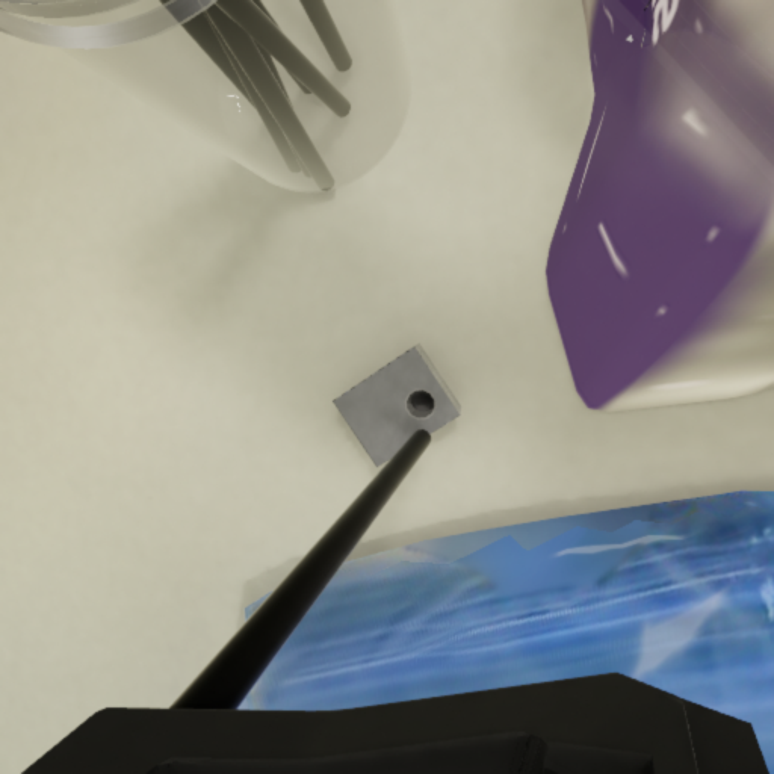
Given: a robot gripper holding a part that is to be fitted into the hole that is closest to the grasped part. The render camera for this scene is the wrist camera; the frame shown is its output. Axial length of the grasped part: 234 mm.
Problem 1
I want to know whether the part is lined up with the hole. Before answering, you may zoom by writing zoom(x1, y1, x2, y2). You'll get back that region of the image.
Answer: zoom(320, 330, 480, 490)
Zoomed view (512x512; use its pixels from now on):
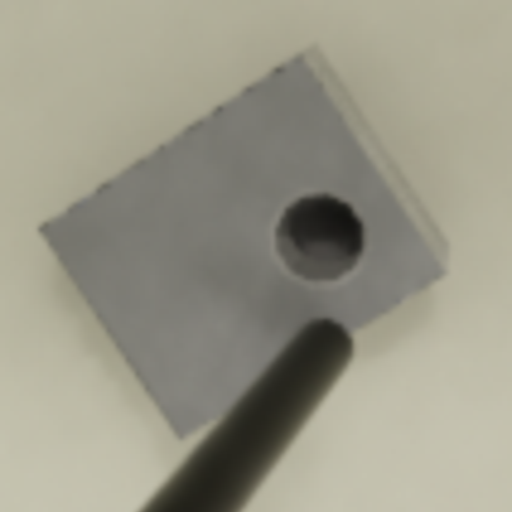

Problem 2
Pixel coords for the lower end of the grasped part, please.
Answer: (323, 348)

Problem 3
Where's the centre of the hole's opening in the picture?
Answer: (319, 238)

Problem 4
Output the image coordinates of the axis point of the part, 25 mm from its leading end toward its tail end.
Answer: (282, 399)

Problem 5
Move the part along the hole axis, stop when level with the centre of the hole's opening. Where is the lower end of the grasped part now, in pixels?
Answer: (330, 330)

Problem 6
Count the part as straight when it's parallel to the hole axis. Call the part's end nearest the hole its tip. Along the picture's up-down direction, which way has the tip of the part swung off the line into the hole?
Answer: Upward

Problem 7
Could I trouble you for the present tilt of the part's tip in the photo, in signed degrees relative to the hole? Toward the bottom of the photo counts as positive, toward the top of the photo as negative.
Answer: -2°

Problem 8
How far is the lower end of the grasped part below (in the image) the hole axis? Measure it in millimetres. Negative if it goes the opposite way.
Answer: 13.8

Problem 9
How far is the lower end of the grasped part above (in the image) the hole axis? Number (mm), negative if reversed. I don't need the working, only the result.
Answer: -13.8

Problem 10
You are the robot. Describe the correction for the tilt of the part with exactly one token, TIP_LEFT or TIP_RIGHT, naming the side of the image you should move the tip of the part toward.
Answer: TIP_LEFT
